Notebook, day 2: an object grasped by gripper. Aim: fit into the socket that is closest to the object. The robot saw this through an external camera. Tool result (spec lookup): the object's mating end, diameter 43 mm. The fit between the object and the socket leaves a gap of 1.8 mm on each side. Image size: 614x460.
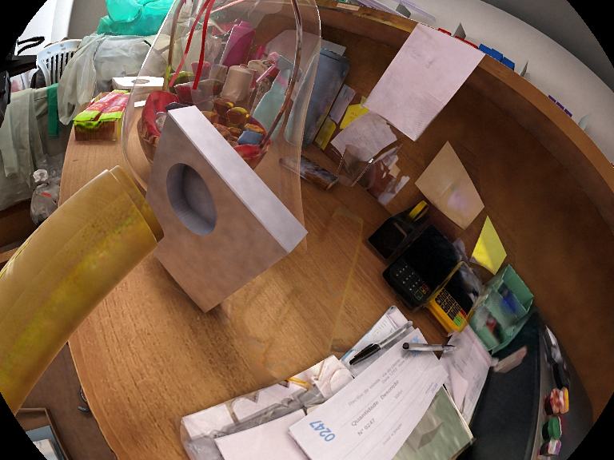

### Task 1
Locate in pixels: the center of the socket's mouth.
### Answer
[188, 201]
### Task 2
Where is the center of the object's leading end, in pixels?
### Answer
[138, 202]
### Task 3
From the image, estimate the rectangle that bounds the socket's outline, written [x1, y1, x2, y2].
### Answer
[166, 163, 216, 235]
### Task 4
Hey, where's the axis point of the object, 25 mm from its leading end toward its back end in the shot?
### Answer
[97, 237]
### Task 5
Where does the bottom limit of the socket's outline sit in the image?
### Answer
[205, 235]
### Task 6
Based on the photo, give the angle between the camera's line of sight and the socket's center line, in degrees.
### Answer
59°
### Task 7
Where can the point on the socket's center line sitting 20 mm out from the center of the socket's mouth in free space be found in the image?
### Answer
[162, 216]
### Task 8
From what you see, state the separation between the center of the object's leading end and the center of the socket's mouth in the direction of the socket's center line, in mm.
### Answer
35.1 mm
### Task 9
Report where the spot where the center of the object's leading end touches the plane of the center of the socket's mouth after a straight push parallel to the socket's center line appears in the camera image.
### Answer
[193, 175]
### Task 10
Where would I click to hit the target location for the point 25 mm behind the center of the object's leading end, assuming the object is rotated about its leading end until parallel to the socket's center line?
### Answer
[93, 229]
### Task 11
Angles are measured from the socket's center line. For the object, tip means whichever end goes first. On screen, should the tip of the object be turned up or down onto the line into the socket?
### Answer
down
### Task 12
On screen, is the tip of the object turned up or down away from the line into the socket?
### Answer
up
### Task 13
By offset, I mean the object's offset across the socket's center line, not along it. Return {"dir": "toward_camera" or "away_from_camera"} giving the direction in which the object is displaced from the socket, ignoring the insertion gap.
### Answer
{"dir": "toward_camera"}
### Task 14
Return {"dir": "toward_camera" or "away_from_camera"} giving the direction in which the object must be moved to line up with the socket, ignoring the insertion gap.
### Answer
{"dir": "away_from_camera"}
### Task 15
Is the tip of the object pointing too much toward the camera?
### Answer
Yes
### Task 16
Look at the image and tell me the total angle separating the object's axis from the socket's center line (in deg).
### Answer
15°
